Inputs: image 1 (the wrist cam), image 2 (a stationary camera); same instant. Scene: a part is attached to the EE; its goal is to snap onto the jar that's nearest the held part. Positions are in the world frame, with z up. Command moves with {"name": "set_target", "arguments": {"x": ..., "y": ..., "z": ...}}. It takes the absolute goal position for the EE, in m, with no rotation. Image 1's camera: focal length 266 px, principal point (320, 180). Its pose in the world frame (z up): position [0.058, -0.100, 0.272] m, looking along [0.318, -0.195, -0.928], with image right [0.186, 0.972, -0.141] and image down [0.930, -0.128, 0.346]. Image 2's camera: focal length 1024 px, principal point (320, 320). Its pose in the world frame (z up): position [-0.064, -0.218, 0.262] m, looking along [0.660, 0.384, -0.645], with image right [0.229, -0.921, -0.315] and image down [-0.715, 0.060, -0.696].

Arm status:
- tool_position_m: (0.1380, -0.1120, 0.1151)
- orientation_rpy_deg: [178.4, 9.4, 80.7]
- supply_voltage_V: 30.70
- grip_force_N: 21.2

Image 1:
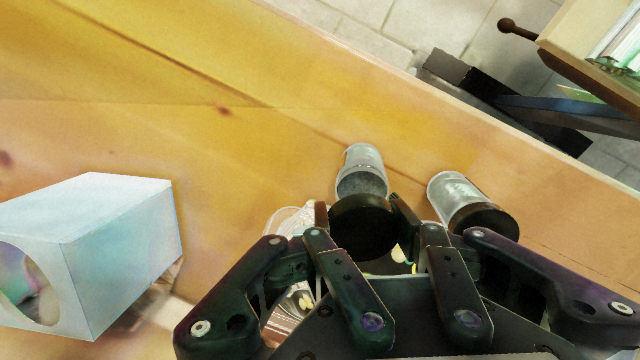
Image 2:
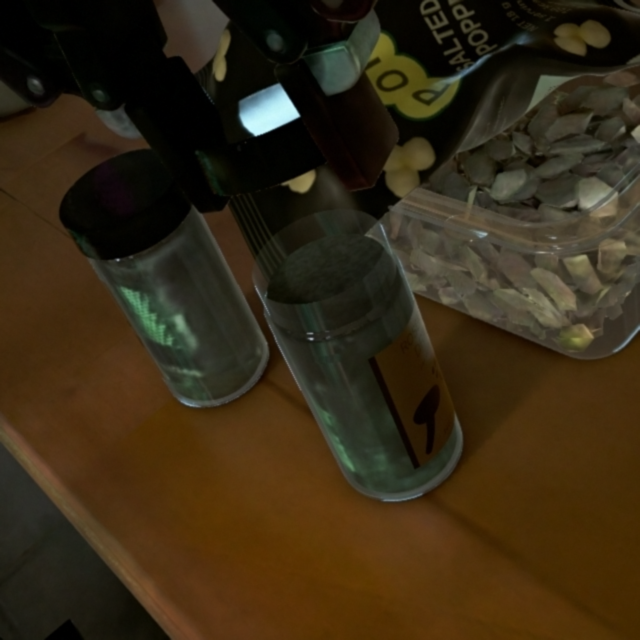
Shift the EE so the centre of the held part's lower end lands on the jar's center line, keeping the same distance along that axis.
{"name": "set_target", "arguments": {"x": 0.1348, "y": -0.1101, "z": 0.1151}}
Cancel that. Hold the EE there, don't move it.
{"name": "set_target", "arguments": {"x": 0.1380, "y": -0.1120, "z": 0.1151}}
